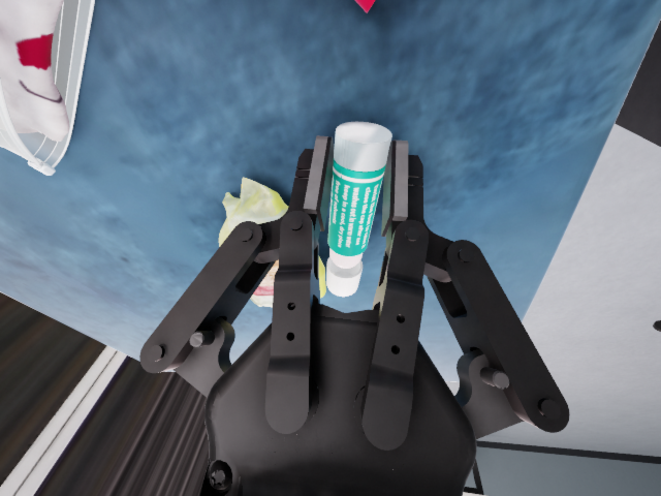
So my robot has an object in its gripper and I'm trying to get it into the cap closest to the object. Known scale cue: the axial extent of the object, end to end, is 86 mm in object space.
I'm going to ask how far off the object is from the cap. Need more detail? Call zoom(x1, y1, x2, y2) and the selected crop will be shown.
zoom(270, 140, 430, 300)
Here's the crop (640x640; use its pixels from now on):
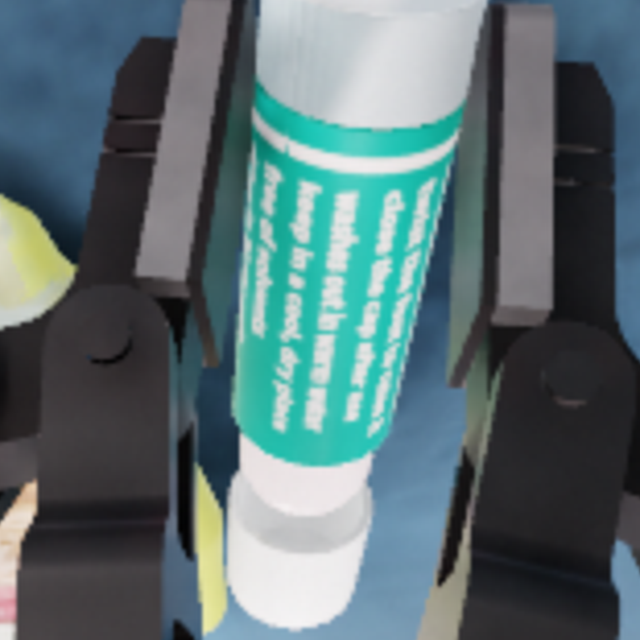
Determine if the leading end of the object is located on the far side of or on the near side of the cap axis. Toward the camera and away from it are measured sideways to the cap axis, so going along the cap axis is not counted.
Near side
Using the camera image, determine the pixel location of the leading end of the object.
(302, 474)
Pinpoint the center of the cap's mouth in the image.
(301, 497)
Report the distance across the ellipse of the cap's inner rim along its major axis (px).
124 px
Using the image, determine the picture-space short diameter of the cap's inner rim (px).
93 px
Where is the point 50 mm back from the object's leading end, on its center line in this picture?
(337, 235)
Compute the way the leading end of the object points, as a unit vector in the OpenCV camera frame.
[-0.06, 0.70, 0.72]
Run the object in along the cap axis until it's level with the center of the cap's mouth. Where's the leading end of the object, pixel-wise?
(298, 505)
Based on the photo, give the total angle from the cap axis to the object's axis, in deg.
1 deg
